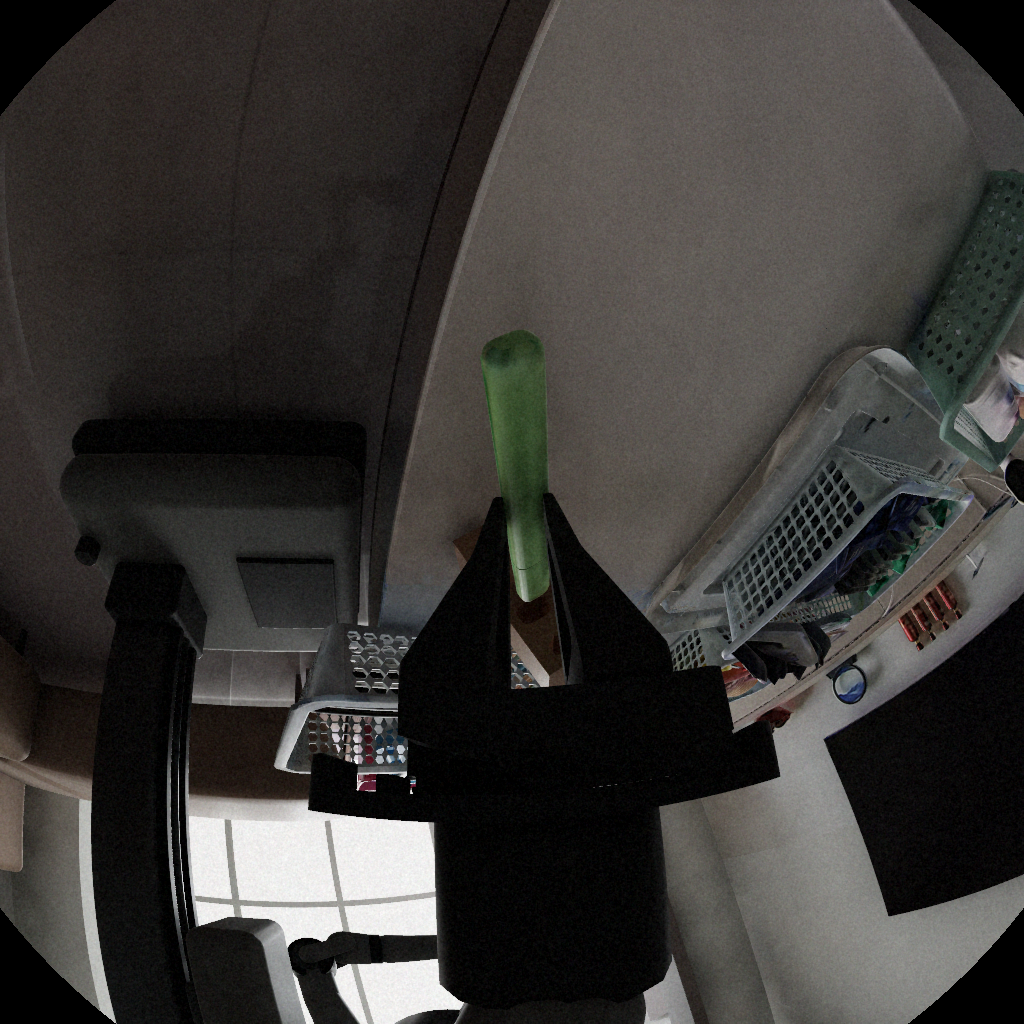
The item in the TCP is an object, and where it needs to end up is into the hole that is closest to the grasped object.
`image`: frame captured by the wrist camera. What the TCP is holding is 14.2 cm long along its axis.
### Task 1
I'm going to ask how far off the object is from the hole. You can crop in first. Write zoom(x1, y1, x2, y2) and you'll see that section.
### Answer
zoom(470, 500, 640, 670)
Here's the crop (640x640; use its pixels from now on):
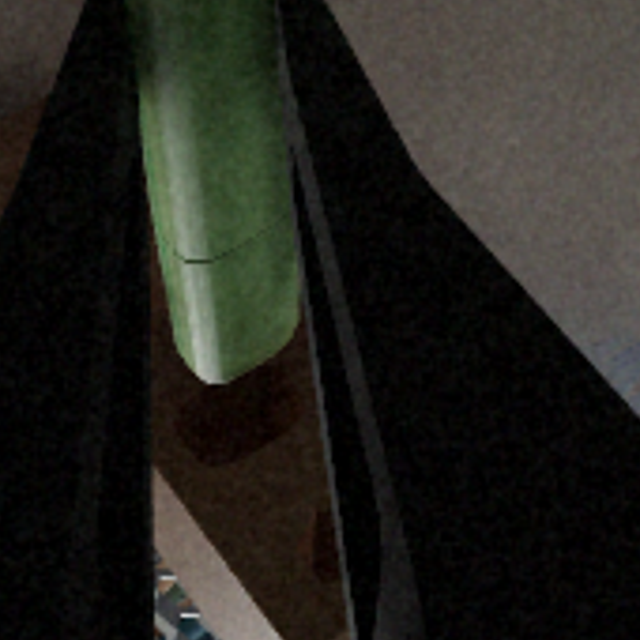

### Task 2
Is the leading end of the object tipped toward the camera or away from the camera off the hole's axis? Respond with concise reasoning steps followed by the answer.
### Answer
If it were straight, the object would be seen about 31° from end-on
It's seen about 25° from end-on
Its tail end leans 31 - 25 = 6° toward the camera, so its leading end points away from the camera
Answer: away
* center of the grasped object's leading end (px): (238, 344)
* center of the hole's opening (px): (239, 414)
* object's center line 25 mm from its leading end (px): (230, 256)
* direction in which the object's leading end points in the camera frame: [0.07, 0.57, 0.82]
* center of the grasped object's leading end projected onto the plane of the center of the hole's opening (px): (240, 414)
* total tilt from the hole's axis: 6°
